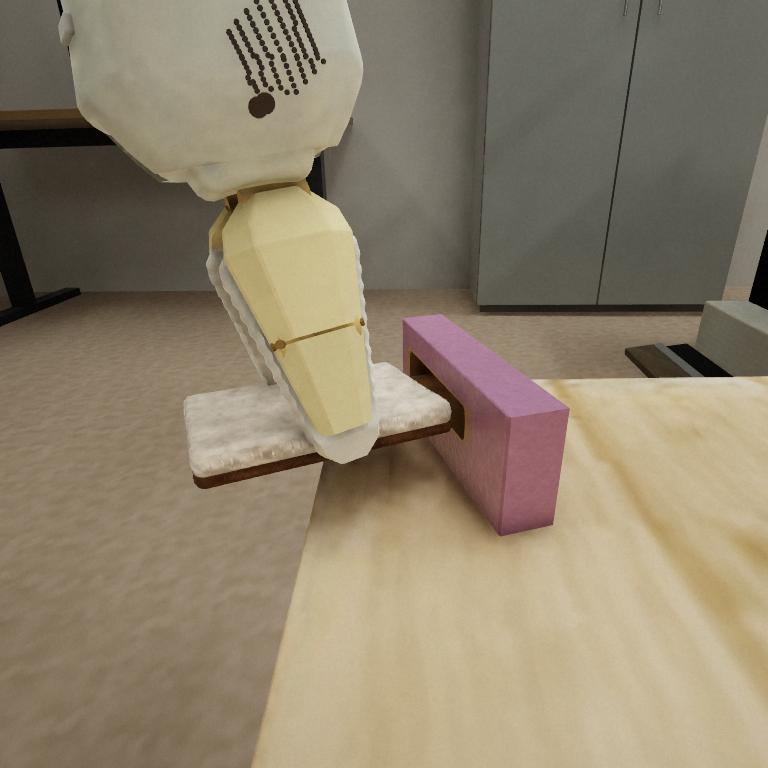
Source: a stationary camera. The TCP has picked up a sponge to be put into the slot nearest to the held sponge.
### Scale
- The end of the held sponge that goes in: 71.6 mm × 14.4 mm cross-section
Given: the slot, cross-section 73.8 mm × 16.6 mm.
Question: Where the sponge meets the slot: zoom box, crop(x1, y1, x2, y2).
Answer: crop(130, 180, 600, 650)
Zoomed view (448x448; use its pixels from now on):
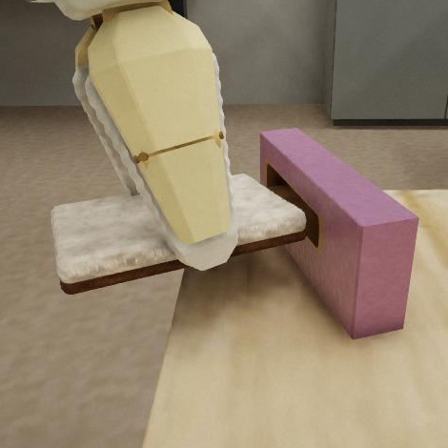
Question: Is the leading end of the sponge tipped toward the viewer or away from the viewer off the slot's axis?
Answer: away
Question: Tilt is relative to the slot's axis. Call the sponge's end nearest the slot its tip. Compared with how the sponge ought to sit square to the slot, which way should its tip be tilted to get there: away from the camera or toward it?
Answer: Toward it
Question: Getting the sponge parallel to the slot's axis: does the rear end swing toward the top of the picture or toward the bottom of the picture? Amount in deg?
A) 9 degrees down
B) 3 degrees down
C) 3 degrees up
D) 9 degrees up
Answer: C
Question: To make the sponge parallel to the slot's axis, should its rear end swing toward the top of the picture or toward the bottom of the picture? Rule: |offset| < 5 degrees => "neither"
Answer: neither
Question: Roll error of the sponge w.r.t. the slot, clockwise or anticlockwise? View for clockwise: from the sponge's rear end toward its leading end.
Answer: anticlockwise
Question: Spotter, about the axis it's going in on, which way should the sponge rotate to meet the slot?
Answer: Clockwise
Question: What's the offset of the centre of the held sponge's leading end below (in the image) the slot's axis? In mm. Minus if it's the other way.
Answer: 0
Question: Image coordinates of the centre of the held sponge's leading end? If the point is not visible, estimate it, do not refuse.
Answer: (274, 202)
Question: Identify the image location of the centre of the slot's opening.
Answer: (289, 200)
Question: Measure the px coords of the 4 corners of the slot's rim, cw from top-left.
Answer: (266, 161), (319, 217), (318, 249), (266, 187)
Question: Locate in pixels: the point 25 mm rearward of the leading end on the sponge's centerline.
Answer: (229, 211)
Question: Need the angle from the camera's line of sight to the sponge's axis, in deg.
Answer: 66
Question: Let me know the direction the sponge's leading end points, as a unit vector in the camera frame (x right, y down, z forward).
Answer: [0.92, -0.17, 0.35]
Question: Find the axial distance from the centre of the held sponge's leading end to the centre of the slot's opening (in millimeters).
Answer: 8
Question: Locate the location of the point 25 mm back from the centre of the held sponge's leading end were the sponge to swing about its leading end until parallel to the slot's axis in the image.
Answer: (227, 209)
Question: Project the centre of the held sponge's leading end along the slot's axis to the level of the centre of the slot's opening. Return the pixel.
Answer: (289, 200)
